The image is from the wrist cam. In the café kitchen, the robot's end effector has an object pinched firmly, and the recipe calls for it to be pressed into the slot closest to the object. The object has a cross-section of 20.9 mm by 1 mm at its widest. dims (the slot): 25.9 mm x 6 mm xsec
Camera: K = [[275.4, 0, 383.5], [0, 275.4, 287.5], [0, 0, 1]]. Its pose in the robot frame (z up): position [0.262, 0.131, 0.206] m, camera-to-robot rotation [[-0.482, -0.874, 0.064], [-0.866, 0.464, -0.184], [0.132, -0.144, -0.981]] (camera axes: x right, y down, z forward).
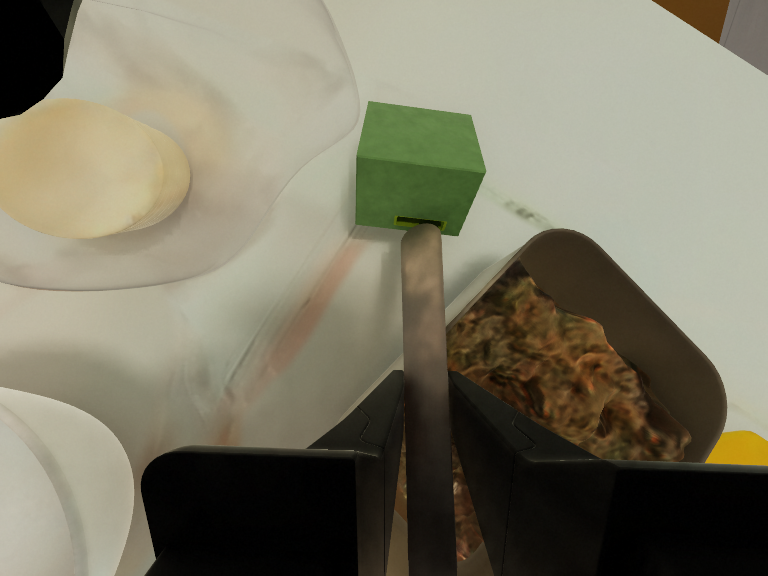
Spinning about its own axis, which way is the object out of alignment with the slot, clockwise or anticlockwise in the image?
It's out anticlockwise.
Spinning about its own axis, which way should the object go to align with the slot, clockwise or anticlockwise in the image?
It should go clockwise.
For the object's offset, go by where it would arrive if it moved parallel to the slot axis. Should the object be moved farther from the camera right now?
Yes
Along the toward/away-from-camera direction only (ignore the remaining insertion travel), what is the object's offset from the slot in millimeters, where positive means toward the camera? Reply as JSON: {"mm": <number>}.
{"mm": 4}
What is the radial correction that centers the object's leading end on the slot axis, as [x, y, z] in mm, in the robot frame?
[-1.9, 0.1, -3.2]
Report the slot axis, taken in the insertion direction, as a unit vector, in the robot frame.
[0.72, -0.54, -0.44]
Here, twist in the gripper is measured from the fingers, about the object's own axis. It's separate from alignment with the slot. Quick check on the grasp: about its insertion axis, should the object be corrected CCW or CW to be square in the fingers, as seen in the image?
CW
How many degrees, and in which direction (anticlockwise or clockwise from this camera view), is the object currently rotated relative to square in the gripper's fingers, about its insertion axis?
20°, anticlockwise
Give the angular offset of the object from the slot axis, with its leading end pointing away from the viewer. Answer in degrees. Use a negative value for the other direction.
-2
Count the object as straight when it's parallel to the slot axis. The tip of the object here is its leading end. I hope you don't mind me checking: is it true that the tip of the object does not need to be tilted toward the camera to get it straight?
Yes
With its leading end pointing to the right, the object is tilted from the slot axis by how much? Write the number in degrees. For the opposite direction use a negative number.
-1
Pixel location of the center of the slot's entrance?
(419, 223)
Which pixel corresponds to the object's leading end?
(420, 224)
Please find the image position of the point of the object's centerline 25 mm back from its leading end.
(421, 261)
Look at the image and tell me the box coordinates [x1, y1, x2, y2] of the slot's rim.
[395, 216, 444, 230]
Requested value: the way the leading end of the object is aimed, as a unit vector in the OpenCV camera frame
[0.05, -0.83, 0.55]
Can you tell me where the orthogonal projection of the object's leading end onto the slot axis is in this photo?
(420, 230)
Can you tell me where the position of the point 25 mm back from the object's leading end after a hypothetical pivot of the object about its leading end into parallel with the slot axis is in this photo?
(420, 260)
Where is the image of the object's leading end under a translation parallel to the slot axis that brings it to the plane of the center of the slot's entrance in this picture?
(419, 217)
